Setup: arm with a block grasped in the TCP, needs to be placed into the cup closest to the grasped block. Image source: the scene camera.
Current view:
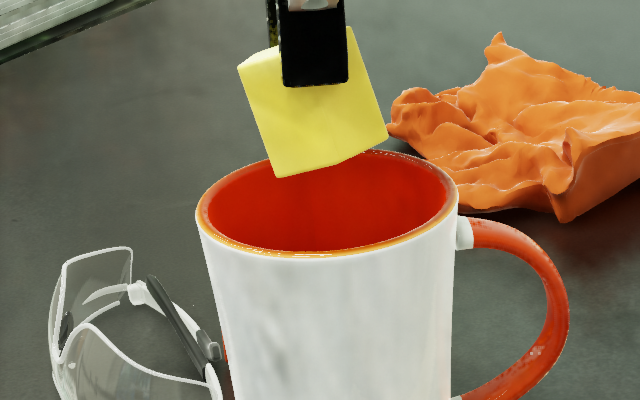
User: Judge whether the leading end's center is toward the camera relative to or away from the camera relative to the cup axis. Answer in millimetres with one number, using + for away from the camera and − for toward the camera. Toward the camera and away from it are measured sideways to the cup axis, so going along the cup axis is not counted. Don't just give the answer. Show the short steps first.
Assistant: Leading end at x=331, y=156, cup at x=326, y=197
Gap along the axis ≈ 15.9 mm
Pushed straight in, it lands at x=335, y=199
Its miss has a component of 2.6 px toward the camera
Scale that way ≈ 1.2 px/mm
Offset = 2.6 / 1.2 = 2.2 mm
Final answer: -2.2
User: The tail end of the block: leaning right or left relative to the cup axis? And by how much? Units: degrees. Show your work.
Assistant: Leading end at x=331, y=156
20 mm back along its center line: x=311, y=100
If it were straight, that would be at x=326, y=101
The difference has a component of 14.8 px left
At about 2.99 px/mm, that's 14.8 / 2.99 = 4.9 mm
Its tail end leans asin(4.9 / 20) = 14° that way, so its leading end points right
Final answer: left, 14 degrees
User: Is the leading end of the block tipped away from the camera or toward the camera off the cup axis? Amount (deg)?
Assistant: toward, 14 degrees
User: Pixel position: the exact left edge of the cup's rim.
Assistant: x=205, y=207
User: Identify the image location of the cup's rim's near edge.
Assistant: x=330, y=249
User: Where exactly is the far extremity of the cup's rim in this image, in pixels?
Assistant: x=322, y=151
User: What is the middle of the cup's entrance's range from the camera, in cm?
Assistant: 64.0 cm
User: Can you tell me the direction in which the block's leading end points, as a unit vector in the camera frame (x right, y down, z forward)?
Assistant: [0.33, 0.93, 0.17]
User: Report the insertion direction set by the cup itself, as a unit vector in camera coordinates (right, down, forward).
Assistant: [0.08, 0.91, 0.41]
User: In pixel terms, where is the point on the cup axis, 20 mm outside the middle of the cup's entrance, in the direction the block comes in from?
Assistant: x=321, y=143
